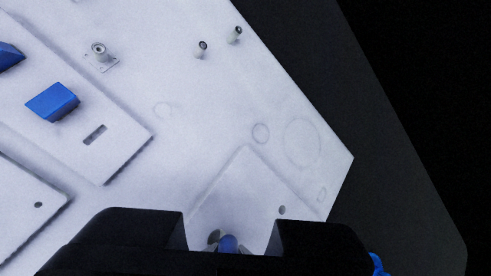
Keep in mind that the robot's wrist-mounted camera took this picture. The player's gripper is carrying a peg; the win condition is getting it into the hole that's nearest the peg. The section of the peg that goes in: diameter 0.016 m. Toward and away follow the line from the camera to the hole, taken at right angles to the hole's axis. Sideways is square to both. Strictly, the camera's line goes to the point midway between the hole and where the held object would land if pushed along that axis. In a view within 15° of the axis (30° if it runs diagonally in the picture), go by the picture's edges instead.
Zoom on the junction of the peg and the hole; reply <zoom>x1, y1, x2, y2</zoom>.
<zoom>180, 176, 280, 276</zoom>
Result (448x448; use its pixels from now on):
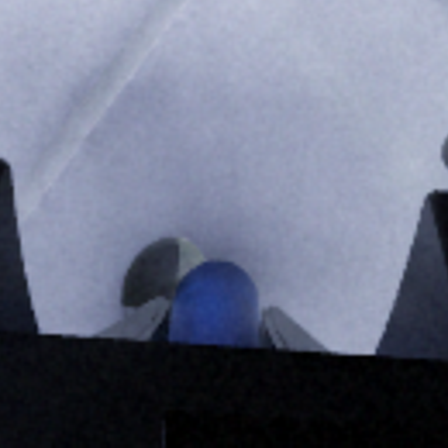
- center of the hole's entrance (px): x=166, y=285
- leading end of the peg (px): x=216, y=305
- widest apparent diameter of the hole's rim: 100 px
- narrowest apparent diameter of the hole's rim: 79 px
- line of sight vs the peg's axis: 18°
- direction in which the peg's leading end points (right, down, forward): [-0.05, 0.16, 0.99]
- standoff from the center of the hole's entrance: 7.2 mm
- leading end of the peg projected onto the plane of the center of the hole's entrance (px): x=200, y=292
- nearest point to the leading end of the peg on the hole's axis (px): x=180, y=299

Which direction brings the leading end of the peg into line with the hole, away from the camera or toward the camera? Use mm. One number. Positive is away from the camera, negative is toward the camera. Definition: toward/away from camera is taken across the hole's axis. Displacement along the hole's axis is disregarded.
-6.9

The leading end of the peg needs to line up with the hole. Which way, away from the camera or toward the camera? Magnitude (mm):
6.9 mm toward

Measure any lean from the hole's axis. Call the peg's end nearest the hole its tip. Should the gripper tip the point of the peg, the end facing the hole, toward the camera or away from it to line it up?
Toward the camera

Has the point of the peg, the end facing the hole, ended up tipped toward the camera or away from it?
Away from it

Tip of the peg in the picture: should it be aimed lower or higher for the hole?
lower

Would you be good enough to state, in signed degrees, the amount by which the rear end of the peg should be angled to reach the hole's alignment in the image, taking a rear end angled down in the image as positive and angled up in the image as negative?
-16°
